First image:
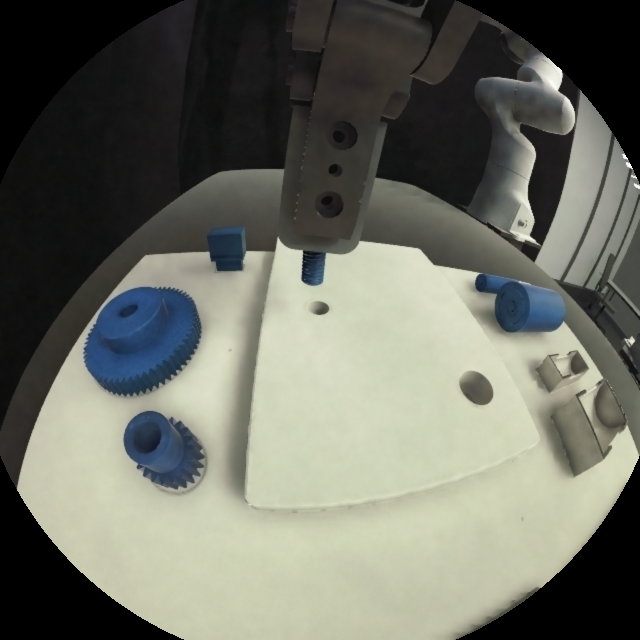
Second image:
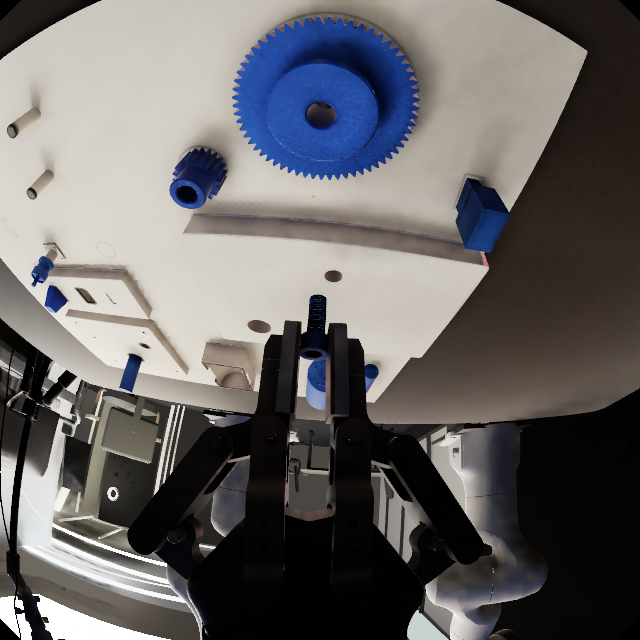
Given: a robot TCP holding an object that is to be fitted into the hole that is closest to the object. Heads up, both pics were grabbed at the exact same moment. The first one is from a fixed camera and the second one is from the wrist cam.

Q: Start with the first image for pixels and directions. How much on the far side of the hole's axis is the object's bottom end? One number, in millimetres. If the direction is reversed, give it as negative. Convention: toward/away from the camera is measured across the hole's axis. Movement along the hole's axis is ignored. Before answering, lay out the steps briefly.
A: The first image: leading end at (312, 280), hole at (318, 307)
The second image: leading end at (318, 298), hole at (333, 276)
Let g be the gap along the axis, d the offset away from the first image's camera, and s the offset to the right in the first image
s ≈ -3.5 mm
In the first image it looks 9.3 mm out along the axis: 0.78 g + 0.63 d + 0.01 s = 9.3
In the second image it looks -6.3 mm across the axis (right is positive): 0.98 d - 0.18 s = -6.3
Solving: g = 17.7 mm, d = -7.1 mm
Answer: -7.1

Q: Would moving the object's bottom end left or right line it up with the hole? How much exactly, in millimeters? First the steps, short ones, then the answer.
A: Leading end at (312, 280), hole at (318, 307)
Gap along the axis ≈ 17.7 mm
Pushed straight in, it lands at (308, 317)
Its miss has a component of 8.4 px left
Scale that way ≈ 2.43 px/mm
Offset = 8.4 / 2.43 = 3.5 mm
Answer: 3.5 mm right
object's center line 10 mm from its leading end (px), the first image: (314, 255)
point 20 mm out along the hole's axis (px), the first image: (323, 266)
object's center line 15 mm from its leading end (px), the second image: (315, 327)
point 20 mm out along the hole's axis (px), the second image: (331, 309)
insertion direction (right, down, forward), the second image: [0.08, -0.85, 0.53]
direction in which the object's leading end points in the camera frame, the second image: [0.06, -0.84, 0.53]
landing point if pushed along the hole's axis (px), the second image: (321, 269)

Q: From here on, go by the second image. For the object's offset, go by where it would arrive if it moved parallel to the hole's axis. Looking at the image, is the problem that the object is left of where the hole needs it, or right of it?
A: It's left of it.

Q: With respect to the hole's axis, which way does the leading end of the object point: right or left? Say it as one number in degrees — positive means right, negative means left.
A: -1
